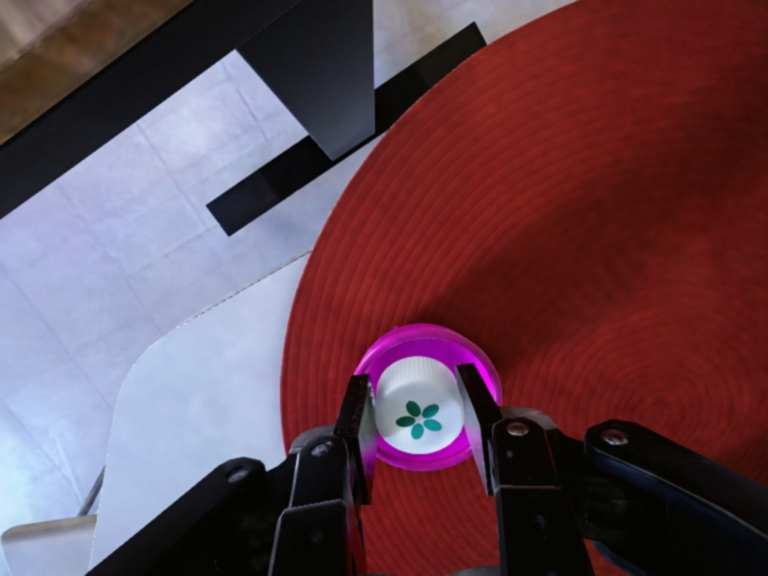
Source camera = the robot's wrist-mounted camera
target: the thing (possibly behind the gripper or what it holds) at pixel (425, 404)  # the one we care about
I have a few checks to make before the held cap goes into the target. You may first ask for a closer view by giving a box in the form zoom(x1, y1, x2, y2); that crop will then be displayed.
zoom(290, 200, 620, 530)
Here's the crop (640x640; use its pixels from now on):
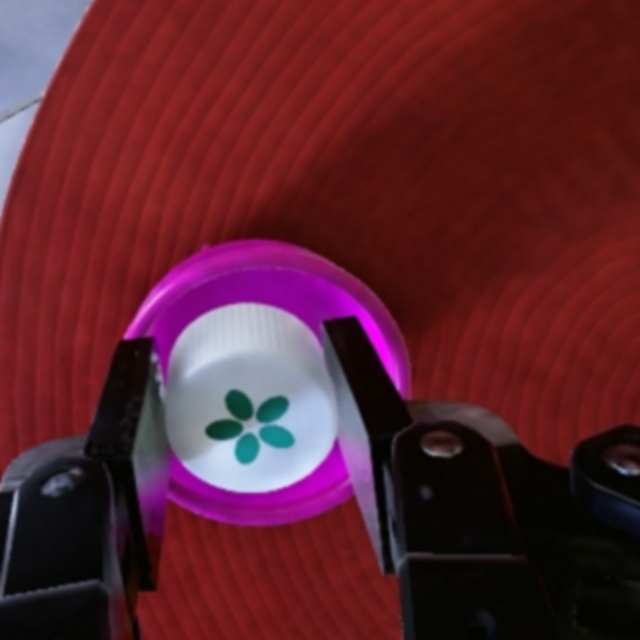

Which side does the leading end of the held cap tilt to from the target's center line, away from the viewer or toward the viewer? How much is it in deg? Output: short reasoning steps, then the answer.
Leading end at (246, 370)
10 mm back along its center line: (249, 403)
If it were straight, that would be at (252, 397)
The difference has a component of 5.8 px away from the viewer
At about 5.19 px/mm, that's 5.8 / 5.19 = 1.1 mm
Its back end leans asin(1.1 / 10) = 6° that way, so its leading end points toward the viewer
Answer: Toward, 6°

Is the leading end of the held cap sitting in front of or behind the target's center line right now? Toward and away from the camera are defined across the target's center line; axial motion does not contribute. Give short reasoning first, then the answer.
Leading end at (246, 370), target at (263, 397)
Gap along the axis ≈ 4.8 mm
Pushed straight in, it lands at (243, 358)
Its miss has a component of 41.9 px toward the viewer
Scale that way ≈ 4.67 px/mm
Offset = 41.9 / 4.67 = 9.0 mm
Answer: In front

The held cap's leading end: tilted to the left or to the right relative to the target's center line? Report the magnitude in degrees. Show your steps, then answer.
Leading end at (246, 370)
10 mm back along its center line: (249, 403)
If it were straight, that would be at (252, 397)
The difference has a component of 4.2 px to the left
At about 5.7 px/mm, that's 4.2 / 5.7 = 0.7 mm
Its back end leans asin(0.7 / 10) = 4° that way, so its leading end points to the right
Answer: Right, 4°

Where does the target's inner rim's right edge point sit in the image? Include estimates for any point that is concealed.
(396, 366)

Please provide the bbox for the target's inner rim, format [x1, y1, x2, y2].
[128, 268, 398, 515]

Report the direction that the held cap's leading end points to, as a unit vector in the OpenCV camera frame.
[0.03, -0.33, 0.94]

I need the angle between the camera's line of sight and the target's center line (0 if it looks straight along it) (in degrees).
30°
